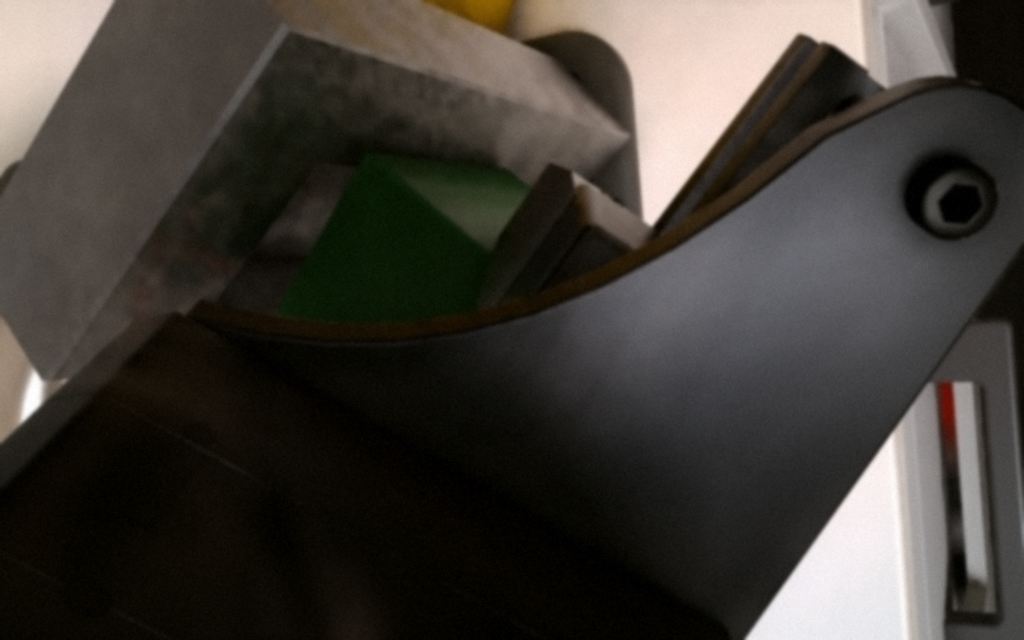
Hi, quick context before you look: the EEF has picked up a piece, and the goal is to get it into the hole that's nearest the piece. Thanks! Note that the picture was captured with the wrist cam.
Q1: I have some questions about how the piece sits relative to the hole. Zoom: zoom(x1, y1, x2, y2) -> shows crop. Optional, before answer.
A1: zoom(60, 0, 690, 630)
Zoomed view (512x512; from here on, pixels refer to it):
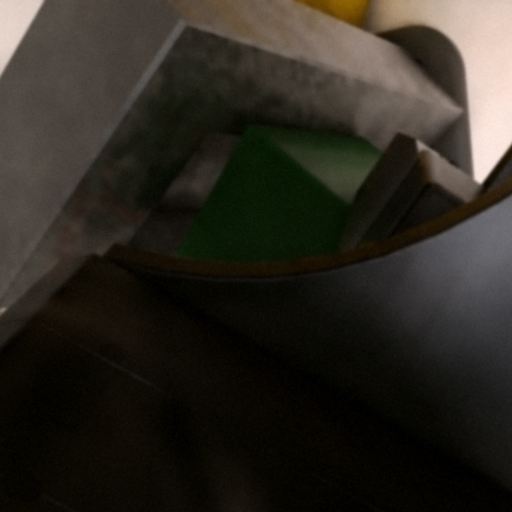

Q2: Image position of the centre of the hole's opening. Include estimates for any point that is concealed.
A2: [242, 201]

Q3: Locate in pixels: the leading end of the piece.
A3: [277, 189]

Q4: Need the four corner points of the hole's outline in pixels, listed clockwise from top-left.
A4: [210, 131], [349, 151], [265, 250], [114, 261]

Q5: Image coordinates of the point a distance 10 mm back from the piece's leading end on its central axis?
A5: [316, 223]

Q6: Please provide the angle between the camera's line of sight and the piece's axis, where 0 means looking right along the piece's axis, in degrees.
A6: 64

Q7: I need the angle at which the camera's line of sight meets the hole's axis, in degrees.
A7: 64

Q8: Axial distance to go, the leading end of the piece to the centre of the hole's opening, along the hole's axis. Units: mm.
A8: 4 mm

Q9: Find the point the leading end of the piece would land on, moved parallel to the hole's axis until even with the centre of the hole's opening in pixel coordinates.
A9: [264, 174]

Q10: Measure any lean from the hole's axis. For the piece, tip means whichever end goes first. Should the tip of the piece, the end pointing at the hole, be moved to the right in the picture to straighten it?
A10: Yes

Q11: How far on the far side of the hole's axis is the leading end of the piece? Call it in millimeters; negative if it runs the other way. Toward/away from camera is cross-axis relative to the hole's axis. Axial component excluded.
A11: -3

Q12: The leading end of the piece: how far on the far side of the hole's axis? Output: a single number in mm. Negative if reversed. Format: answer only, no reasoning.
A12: -3

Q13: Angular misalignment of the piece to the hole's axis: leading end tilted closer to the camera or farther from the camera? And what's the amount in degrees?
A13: 1° farther

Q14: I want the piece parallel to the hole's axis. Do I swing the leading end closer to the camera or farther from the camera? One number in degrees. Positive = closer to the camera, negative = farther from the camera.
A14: 1

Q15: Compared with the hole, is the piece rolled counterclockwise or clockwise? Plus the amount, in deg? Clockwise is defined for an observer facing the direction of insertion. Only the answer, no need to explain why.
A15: 0°

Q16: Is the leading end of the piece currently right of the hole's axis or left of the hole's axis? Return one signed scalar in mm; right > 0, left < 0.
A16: 6

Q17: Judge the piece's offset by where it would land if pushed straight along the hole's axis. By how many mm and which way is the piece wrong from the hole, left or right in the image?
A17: 6 mm right
